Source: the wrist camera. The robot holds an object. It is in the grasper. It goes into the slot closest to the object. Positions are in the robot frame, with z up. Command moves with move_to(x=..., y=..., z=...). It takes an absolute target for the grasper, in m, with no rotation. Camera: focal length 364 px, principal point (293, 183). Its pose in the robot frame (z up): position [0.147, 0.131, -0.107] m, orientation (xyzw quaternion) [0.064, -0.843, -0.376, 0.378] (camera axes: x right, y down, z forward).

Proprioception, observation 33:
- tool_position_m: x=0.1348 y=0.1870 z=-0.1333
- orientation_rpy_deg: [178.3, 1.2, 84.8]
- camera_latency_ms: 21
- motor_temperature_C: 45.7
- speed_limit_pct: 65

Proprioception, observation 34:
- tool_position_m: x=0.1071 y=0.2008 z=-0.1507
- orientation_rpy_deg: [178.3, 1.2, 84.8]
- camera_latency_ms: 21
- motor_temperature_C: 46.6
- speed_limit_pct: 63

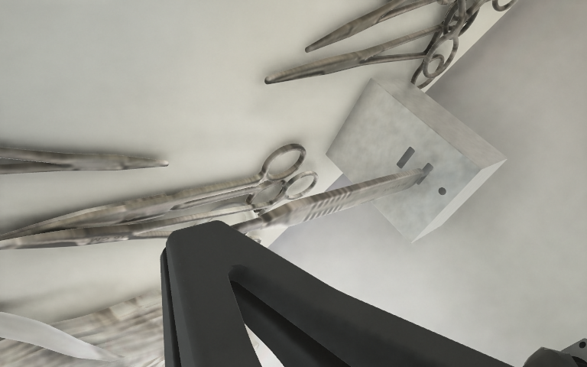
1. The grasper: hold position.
move_to(x=0.1071, y=0.2008, z=-0.1507)

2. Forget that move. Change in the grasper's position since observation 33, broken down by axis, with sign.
x=-0.0277 y=0.0138 z=-0.0174
